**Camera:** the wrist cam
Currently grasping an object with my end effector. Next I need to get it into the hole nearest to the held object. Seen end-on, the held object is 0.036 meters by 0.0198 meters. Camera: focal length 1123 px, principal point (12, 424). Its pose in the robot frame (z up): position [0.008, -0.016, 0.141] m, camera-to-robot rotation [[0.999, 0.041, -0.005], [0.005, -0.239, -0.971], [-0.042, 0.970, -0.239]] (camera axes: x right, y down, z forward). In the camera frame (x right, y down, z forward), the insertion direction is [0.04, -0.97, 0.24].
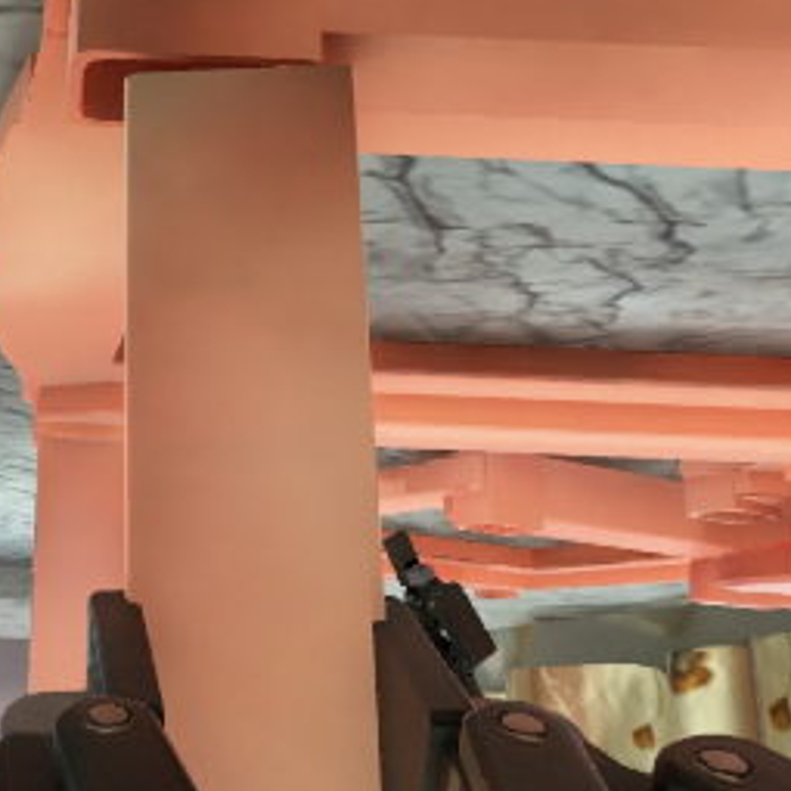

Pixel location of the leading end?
(233, 102)

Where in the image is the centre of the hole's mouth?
(188, 94)

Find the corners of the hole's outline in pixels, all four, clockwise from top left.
(83, 56), (312, 65), (282, 128), (76, 120)

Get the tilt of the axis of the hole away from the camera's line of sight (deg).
60°

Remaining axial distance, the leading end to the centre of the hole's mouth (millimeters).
2.3 mm

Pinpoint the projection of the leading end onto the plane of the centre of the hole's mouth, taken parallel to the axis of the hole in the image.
(233, 90)

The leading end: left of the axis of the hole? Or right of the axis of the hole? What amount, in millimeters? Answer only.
Right, 7.6 mm

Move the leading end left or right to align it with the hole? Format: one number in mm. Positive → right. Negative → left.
-7.6

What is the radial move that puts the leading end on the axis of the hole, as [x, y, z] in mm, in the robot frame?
[-7.4, -1.9, 0.0]

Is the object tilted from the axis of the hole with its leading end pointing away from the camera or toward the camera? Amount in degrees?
Away, 1°

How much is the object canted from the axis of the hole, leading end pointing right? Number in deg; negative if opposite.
-1

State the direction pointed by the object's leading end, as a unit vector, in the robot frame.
[-0.02, -0.02, -1.00]

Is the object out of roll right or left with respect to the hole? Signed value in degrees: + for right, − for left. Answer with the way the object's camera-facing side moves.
-7

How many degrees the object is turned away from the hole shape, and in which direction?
7° counterclockwise

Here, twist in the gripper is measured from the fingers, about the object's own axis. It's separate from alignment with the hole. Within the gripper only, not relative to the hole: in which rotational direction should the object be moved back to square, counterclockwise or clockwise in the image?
Clockwise
